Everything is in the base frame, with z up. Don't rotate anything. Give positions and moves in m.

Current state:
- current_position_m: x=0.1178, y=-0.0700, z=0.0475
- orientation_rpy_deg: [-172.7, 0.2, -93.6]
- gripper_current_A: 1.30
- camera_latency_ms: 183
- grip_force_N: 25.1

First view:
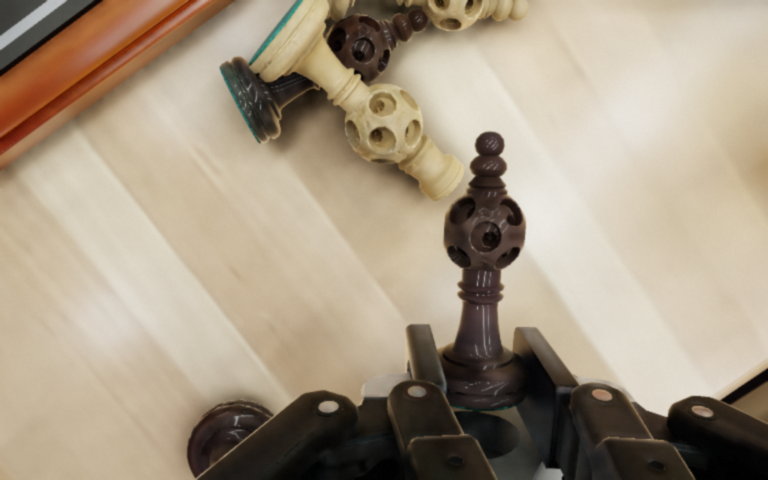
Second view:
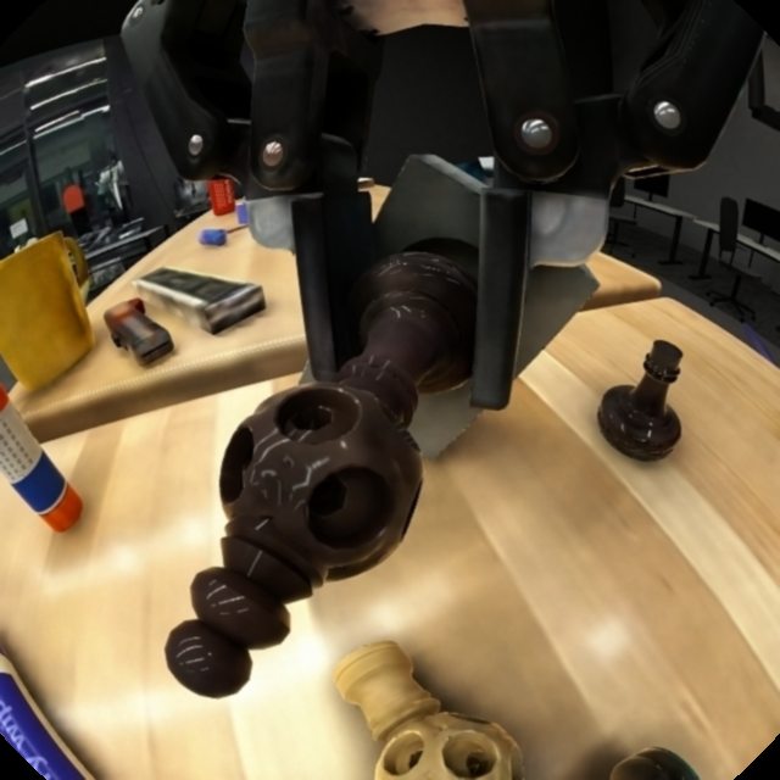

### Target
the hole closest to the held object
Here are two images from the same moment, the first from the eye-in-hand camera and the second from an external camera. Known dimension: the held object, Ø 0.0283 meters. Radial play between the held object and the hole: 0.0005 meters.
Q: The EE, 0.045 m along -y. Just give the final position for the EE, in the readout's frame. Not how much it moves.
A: x=0.1178, y=-0.1150, z=0.0475
